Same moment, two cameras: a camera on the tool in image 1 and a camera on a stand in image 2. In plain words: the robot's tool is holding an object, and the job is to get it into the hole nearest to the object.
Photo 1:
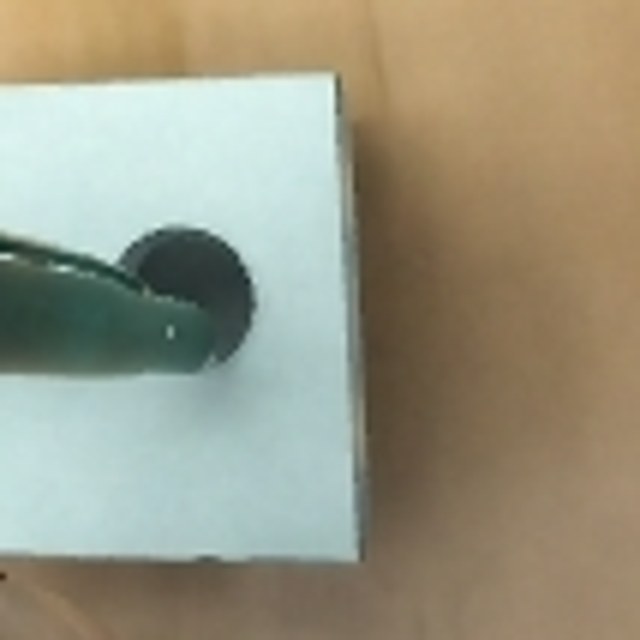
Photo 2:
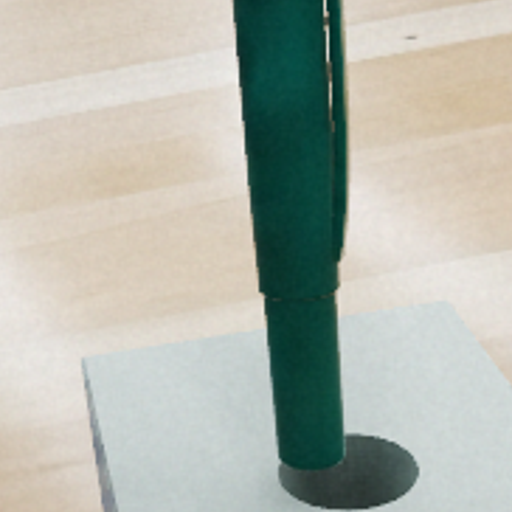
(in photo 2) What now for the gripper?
Swing the object's back end 10° nearer to the camera, pivoting on its leading end. Move the object 3.0 mm to the right. Then push it straight in.

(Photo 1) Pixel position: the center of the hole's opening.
(180, 300)

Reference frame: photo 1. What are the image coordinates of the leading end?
(181, 337)

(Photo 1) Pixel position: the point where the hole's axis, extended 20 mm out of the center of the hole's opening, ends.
(153, 299)

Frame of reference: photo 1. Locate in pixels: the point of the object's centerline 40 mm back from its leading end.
(23, 317)

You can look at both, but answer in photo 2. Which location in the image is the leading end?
(312, 460)

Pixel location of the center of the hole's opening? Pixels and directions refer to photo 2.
(347, 470)

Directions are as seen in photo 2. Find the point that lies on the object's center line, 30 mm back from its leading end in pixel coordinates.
(288, 131)

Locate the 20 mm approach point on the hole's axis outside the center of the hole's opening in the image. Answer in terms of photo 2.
(331, 270)

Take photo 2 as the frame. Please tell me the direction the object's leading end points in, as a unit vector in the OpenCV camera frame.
[0.11, 0.97, 0.20]

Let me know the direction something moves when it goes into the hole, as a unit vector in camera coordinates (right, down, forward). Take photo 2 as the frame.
[0.15, 0.92, 0.35]

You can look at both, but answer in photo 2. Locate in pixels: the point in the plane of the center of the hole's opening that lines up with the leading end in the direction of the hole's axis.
(313, 477)

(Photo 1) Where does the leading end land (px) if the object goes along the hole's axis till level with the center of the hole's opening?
(184, 337)
